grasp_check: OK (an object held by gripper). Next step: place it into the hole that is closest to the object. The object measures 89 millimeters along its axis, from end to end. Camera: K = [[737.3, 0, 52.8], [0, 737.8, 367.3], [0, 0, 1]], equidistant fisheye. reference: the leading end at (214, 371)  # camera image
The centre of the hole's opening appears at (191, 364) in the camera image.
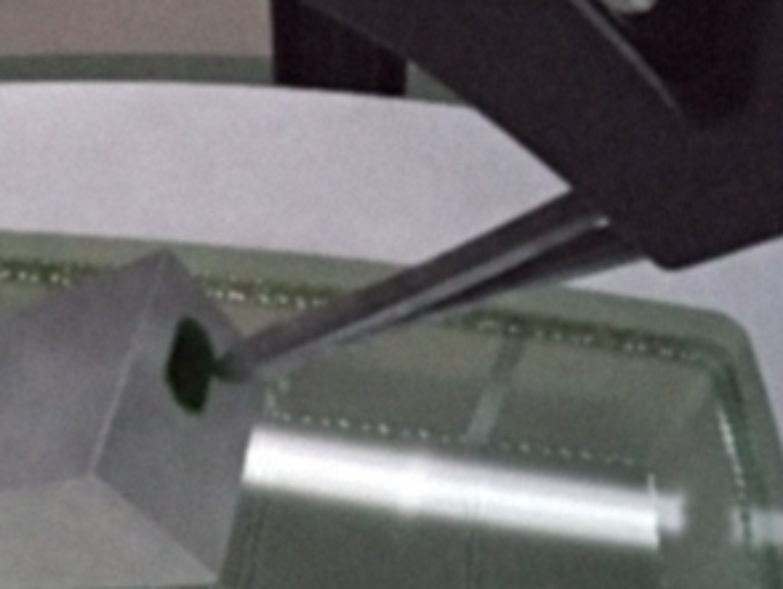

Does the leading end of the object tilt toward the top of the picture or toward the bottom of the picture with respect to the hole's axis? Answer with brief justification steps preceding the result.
Leading end at (214, 371)
30 mm back along its center line: (462, 277)
If it were straight, that would be at (472, 296)
The difference has a component of 20.6 px toward the top of the picture
At about 11.03 px/mm, that's 20.6 / 11.03 = 1.9 mm
Its rear end leans asin(1.9 / 30) = 4° that way, so its leading end points toward the bottom of the picture
Final answer: Down
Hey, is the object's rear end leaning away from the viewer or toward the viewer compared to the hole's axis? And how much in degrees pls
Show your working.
If it were straight, the object would be seen about 58° from end-on
It's seen about 55° from end-on
Its rear end leans 58 - 55 = 3° toward the viewer, so its leading end points away from the viewer
Final answer: Toward, 3 degrees
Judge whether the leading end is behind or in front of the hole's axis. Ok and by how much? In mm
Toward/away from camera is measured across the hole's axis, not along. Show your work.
Leading end at (214, 371), hole at (191, 364)
Gap along the axis ≈ 1.3 mm
Pushed straight in, it lands at (205, 374)
Its miss has a component of 10.8 px away from the viewer
Scale that way ≈ 4.91 px/mm
Offset = 10.8 / 4.91 = 2.2 mm
Final answer: Behind, 2.2 mm
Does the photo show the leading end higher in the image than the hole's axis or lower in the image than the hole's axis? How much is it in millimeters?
Lower, 1.5 mm
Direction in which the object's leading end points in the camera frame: [-0.63, 0.28, 0.73]
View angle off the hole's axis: 56 degrees
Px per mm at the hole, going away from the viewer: 5.0
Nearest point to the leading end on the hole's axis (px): (200, 361)
